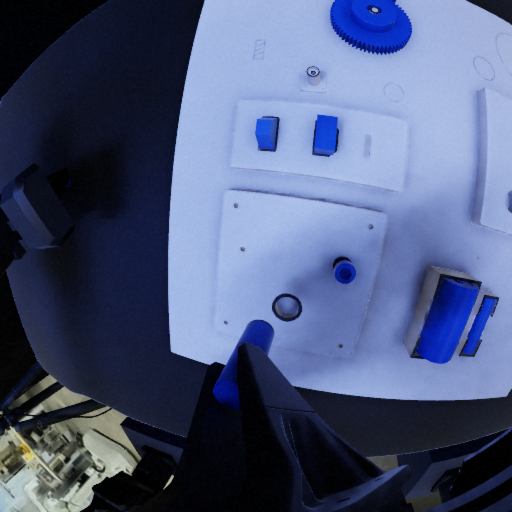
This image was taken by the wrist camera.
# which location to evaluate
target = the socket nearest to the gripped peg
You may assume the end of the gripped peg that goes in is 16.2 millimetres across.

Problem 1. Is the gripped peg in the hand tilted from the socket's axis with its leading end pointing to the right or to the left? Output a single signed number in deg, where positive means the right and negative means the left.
-1
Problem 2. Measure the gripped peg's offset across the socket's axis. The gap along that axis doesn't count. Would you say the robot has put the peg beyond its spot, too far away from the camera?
No
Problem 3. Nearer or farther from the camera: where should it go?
farther
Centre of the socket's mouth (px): [287, 308]
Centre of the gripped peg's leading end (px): [260, 331]
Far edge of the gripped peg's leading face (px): [256, 342]
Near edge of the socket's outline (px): [291, 297]
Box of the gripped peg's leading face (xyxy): [245, 319, 274, 343]
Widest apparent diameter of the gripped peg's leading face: 30 px
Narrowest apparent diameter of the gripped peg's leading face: 24 px
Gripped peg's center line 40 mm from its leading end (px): [239, 380]
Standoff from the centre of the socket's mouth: 46 mm
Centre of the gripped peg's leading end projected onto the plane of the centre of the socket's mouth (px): [274, 299]
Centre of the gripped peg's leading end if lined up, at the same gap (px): [275, 343]
